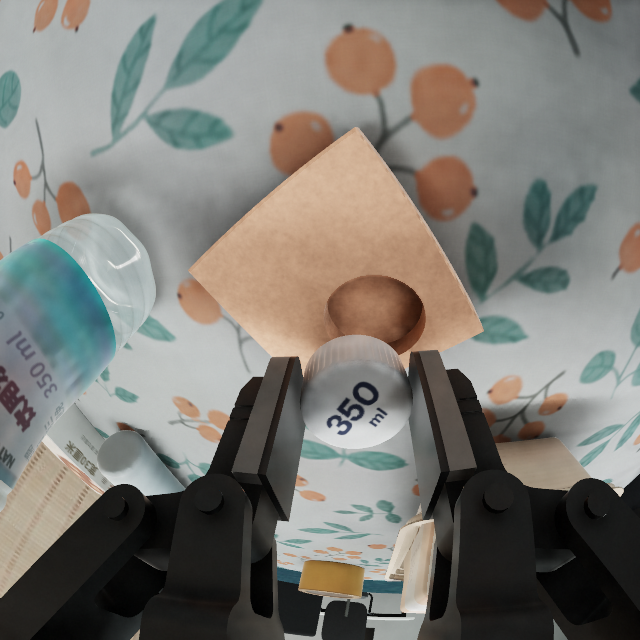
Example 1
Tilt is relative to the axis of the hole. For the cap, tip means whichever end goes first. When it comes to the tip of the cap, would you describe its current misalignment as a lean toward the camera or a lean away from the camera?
Away
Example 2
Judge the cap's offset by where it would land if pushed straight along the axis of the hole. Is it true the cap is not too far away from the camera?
No
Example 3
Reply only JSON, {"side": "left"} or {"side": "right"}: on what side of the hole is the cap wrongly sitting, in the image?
{"side": "left"}
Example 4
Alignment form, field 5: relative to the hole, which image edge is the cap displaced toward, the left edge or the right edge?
Left edge
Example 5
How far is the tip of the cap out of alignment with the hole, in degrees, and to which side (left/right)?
7 degrees, left
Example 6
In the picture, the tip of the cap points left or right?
left
